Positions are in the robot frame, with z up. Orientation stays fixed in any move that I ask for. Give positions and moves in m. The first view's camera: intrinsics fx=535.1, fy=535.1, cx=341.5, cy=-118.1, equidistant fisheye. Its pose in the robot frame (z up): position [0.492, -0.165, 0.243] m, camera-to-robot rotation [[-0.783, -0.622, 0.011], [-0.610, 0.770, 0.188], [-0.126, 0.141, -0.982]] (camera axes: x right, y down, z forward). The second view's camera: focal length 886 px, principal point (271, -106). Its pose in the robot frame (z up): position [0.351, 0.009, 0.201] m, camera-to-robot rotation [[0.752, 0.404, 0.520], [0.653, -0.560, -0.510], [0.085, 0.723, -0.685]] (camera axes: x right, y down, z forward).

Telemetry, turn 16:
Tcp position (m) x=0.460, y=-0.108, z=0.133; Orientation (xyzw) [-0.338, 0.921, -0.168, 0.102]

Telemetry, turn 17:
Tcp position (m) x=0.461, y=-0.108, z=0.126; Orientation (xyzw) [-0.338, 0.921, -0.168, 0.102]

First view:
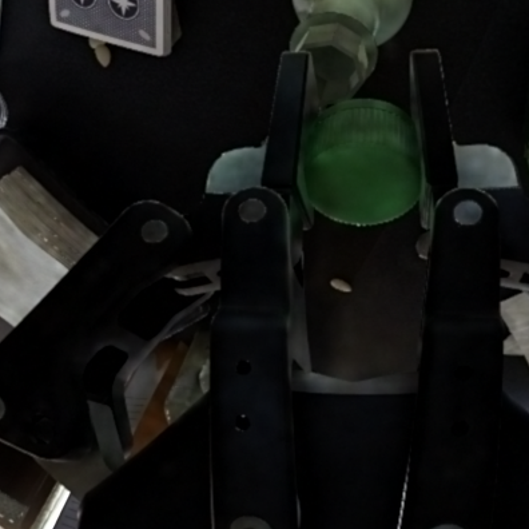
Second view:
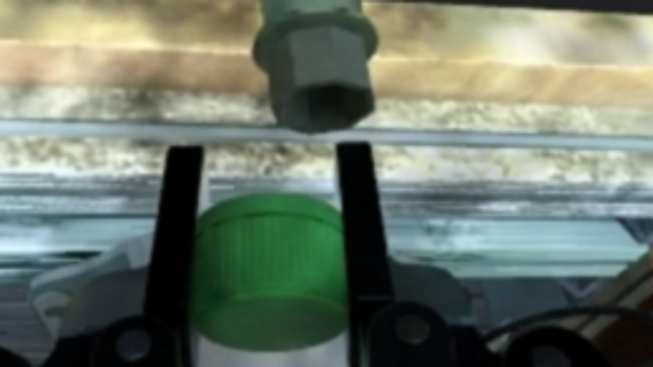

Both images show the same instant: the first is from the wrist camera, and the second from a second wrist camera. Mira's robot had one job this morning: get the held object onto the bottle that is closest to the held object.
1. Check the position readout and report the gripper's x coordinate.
0.461
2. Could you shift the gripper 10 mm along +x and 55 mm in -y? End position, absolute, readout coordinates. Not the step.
x=0.471, y=-0.163, z=0.126
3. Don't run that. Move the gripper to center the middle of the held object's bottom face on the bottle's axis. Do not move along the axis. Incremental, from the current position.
x=0.013, y=0.004, z=0.000
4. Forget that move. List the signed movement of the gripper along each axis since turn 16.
x=0.001, y=0.000, z=-0.007
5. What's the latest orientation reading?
[-0.338, 0.921, -0.168, 0.102]
